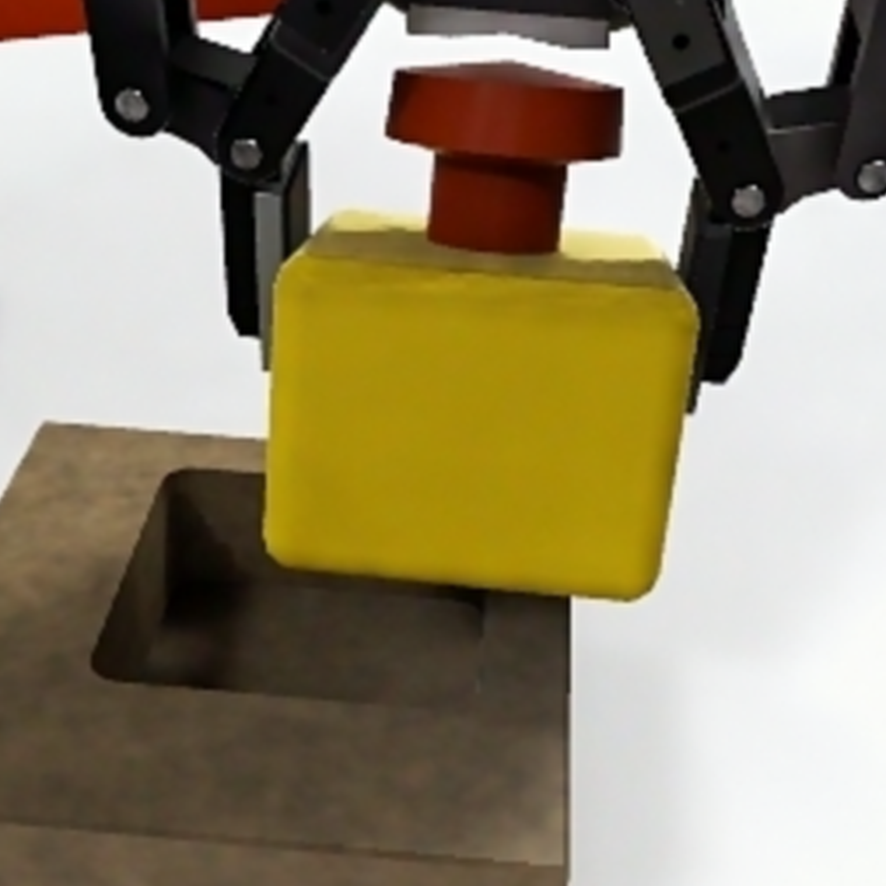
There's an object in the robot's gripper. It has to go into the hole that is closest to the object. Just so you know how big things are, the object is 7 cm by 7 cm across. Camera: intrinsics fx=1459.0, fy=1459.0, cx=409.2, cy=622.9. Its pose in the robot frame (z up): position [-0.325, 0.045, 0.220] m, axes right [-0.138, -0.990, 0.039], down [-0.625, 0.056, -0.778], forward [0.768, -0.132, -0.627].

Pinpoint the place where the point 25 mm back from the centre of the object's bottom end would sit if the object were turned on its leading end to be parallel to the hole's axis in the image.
(472, 419)
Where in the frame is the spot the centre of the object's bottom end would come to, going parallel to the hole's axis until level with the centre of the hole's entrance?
(461, 567)
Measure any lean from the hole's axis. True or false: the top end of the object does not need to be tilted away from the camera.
True
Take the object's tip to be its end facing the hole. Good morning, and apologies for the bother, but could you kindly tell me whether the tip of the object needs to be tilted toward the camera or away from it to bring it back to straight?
Away
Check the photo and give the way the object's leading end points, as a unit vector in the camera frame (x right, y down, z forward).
[-0.08, 0.92, 0.39]
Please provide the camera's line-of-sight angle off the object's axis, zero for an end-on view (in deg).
71
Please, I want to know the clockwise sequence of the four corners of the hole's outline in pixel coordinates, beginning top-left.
(167, 465), (494, 492), (477, 713), (81, 678)
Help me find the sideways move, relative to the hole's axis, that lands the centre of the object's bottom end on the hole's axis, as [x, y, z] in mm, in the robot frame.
[-0.4, 30.8, 0.0]
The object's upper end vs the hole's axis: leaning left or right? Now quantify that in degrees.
2 deg right
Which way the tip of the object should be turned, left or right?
It should be turned to the right.
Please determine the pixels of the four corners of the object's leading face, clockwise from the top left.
(319, 466), (621, 495), (644, 609), (271, 572)
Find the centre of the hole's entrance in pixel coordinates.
(306, 576)
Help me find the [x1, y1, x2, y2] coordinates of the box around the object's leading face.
[271, 466, 644, 609]
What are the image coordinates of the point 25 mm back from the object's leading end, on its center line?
(476, 405)
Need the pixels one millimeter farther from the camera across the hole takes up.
3.1
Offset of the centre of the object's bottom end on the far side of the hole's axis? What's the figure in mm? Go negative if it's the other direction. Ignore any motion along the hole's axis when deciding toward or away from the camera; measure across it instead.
4.8
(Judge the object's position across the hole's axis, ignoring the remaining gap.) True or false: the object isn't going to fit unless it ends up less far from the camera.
True
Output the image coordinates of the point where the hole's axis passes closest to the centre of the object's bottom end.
(306, 538)
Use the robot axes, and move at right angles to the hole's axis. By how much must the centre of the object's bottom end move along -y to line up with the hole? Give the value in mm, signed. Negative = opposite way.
-30.8
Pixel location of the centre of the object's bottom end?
(464, 530)
